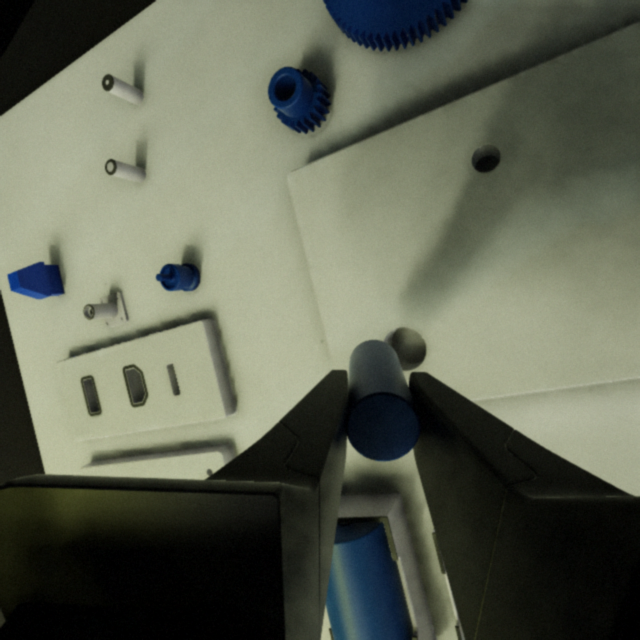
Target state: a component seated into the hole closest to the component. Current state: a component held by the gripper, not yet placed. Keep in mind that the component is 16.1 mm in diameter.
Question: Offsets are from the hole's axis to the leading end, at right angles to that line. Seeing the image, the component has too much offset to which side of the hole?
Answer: The left
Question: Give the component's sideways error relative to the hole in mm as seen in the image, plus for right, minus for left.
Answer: -4.0 mm
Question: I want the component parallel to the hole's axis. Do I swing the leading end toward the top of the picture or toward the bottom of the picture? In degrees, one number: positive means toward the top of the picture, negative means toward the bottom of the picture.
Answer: -5
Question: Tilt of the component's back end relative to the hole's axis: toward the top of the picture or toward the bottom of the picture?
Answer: Down
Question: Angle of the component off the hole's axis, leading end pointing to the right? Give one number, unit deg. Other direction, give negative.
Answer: -19
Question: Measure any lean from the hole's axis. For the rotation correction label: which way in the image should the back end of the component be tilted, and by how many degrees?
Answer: Left, 19°
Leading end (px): (373, 363)
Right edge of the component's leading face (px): (398, 362)
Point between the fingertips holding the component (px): (371, 389)
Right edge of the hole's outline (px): (426, 350)
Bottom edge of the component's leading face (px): (373, 386)
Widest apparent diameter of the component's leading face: 49 px
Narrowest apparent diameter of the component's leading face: 47 px
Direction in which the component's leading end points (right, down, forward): [0.08, -0.19, 0.98]
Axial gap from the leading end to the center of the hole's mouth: 27.0 mm
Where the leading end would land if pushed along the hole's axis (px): (393, 350)
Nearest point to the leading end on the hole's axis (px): (385, 361)
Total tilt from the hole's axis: 20°
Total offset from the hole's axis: 4.0 mm
